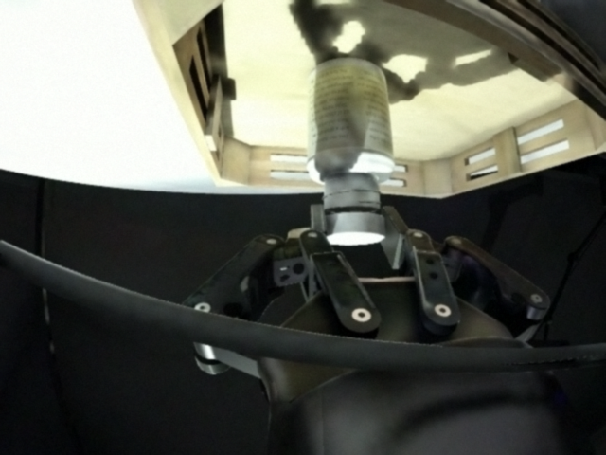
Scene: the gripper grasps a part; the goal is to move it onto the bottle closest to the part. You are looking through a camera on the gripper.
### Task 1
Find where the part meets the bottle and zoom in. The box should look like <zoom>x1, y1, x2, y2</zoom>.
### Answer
<zoom>290, 170, 400, 280</zoom>
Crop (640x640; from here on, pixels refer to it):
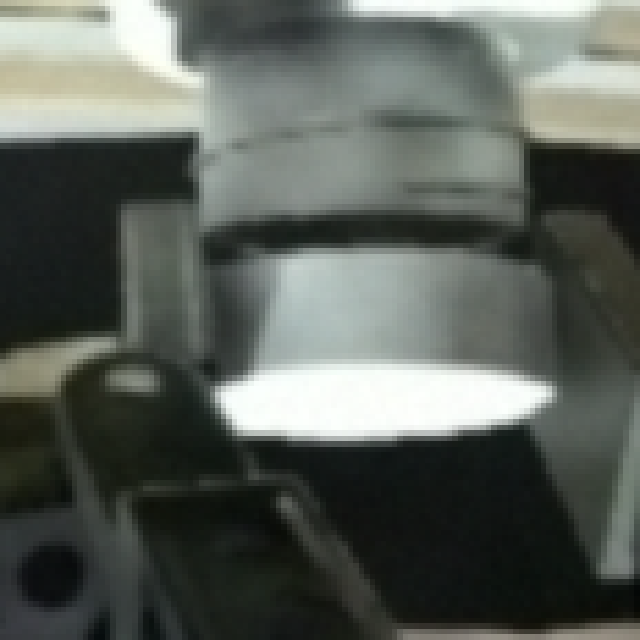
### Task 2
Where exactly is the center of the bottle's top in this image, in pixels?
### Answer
[362, 236]
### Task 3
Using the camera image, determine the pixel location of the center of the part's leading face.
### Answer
[362, 298]
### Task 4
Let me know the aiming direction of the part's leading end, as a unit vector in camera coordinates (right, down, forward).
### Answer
[0.01, -0.98, 0.22]
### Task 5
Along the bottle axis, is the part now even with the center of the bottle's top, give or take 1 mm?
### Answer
No
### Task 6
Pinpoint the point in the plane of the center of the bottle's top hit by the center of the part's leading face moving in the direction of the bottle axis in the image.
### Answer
[361, 230]
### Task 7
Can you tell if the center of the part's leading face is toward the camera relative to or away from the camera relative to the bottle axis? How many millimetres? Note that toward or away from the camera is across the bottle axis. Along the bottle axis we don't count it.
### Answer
Unclear from this view: probably between 19.0 mm toward and 1.0 mm toward. I'd look again from closer, or from another side.
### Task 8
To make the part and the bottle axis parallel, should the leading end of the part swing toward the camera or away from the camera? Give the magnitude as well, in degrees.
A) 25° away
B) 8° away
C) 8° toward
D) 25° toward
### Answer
C
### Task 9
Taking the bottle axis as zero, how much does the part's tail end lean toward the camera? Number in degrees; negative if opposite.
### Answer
8
